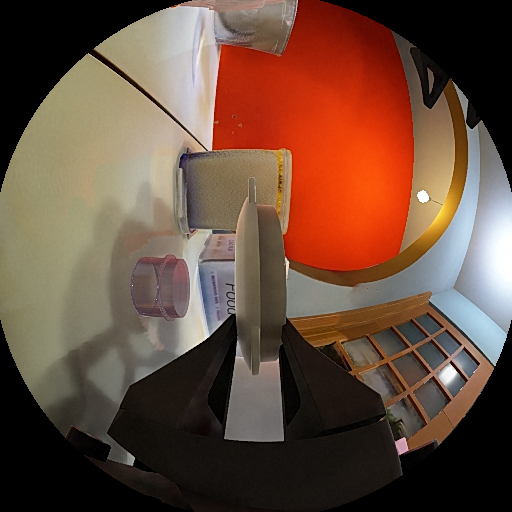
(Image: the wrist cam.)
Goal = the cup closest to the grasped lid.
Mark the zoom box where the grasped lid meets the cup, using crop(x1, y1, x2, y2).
crop(110, 180, 310, 380)
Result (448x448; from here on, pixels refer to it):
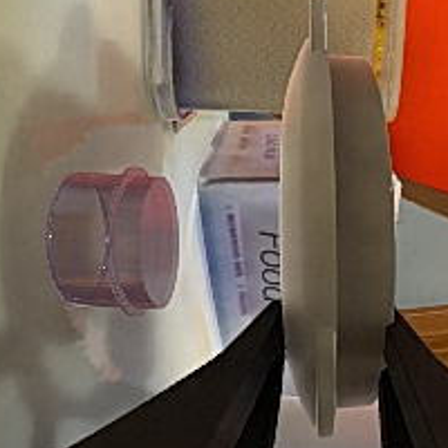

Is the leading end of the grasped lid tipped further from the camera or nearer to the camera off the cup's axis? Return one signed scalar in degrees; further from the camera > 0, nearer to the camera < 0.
3

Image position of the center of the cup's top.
x=162, y=242

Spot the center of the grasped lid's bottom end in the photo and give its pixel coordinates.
x=289, y=232

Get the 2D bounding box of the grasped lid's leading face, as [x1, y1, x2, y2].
[277, 79, 294, 385]

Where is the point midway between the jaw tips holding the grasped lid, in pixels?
x=331, y=318

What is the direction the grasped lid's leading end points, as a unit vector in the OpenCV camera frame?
[-1.00, 0.01, -0.05]

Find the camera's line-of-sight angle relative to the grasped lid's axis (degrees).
87

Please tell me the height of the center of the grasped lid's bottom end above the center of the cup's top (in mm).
38.9

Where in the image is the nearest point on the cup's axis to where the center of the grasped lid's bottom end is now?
x=290, y=243

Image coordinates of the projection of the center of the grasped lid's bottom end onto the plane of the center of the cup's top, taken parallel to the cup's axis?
x=184, y=232

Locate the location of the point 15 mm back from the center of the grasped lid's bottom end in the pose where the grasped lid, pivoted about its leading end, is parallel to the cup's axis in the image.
x=330, y=231
